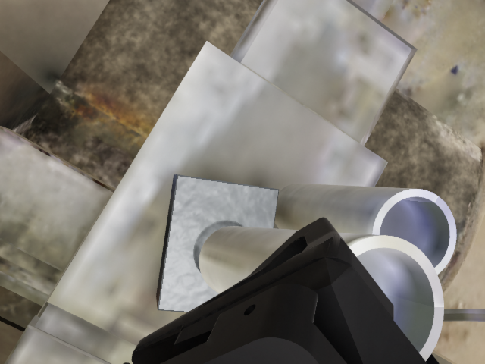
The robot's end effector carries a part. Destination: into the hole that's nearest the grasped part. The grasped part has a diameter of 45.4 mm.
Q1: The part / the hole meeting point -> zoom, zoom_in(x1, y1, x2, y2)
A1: zoom_in(150, 210, 270, 330)
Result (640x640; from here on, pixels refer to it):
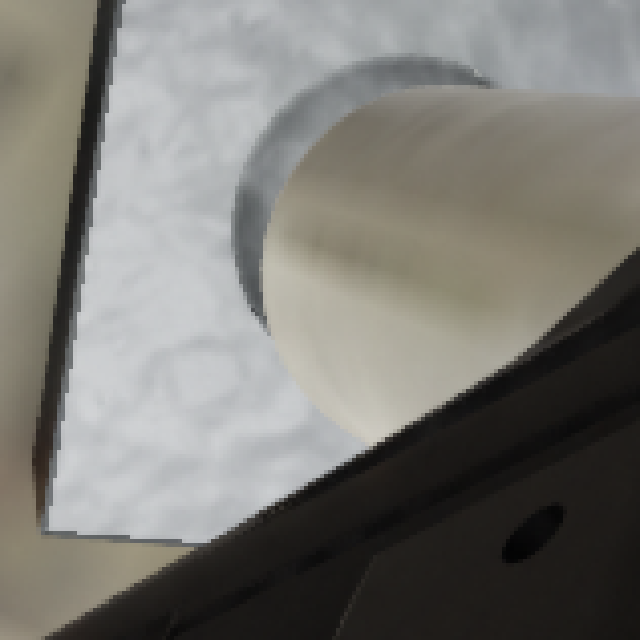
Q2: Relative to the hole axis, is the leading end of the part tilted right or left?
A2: Left
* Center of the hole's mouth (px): (401, 223)
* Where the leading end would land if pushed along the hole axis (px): (399, 228)
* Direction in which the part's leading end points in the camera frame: [-0.31, 0.08, 0.95]
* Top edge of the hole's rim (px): (401, 53)
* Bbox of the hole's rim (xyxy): [231, 54, 565, 393]
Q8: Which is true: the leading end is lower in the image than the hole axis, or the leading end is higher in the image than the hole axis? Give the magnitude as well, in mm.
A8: 0.7 mm lower
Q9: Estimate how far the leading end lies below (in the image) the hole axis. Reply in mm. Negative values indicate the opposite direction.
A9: 0.7
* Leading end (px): (440, 268)
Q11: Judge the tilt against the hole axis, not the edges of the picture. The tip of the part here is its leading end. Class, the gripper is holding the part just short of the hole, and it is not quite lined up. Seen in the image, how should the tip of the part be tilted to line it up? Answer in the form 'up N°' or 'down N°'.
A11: up 5°
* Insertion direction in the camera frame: [-0.22, -0.01, 0.98]
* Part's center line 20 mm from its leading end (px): (489, 284)
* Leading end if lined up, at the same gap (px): (443, 262)
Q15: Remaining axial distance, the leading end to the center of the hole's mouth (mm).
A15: Hard to tell from nearly end-on: about 12 to 46 mm. A look from the side would help.
